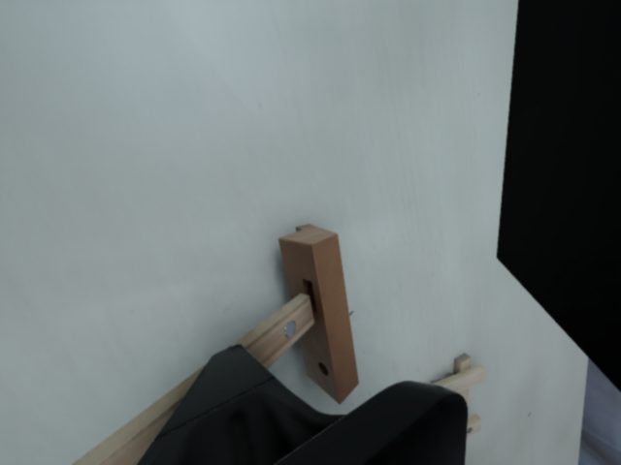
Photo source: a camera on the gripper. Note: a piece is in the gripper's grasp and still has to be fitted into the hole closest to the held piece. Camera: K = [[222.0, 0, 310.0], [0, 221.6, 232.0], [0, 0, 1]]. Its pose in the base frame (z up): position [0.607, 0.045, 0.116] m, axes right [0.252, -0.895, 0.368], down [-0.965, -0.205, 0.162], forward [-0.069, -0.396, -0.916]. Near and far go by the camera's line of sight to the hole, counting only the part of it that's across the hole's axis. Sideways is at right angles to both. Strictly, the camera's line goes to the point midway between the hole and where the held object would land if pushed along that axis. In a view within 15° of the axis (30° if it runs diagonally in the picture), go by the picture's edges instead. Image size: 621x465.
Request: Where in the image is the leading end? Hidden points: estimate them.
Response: (307, 308)
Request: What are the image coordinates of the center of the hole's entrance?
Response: (309, 295)
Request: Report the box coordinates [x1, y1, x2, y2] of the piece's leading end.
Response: [300, 293, 315, 323]
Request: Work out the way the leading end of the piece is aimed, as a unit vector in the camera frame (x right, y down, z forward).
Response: [0.61, -0.28, 0.74]
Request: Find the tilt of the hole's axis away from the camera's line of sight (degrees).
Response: 60
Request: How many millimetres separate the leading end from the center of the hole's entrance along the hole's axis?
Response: 2 mm
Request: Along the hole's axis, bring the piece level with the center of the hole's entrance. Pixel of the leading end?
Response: (309, 306)
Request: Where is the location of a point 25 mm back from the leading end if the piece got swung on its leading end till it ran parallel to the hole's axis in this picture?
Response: (269, 332)
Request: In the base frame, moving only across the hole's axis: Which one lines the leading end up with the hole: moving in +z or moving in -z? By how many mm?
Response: 2 mm +z
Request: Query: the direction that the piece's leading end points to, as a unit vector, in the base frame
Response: [0.38, -0.78, -0.50]
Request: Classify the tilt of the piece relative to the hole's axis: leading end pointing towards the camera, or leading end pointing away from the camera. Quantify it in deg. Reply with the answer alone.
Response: 9 degrees away
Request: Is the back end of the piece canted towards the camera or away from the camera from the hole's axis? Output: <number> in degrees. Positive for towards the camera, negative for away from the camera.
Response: 9
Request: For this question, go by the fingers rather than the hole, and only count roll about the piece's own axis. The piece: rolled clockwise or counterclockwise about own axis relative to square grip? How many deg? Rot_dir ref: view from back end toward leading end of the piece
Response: 3 degrees counterclockwise
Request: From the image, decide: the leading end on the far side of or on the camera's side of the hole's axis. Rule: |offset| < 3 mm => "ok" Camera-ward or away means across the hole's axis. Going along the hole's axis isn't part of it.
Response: far side
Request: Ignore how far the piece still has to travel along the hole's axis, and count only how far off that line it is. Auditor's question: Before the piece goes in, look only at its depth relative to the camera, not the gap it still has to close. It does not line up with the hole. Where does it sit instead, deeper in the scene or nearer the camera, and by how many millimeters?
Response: Deeper in the scene, 6 mm
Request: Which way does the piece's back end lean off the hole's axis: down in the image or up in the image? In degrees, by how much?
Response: 6 degrees down
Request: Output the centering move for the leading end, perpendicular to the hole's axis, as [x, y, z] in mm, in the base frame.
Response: [7.3, 2.9, 1.9]
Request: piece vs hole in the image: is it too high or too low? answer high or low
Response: low
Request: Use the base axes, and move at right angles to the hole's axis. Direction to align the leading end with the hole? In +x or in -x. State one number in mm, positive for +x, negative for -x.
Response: 7
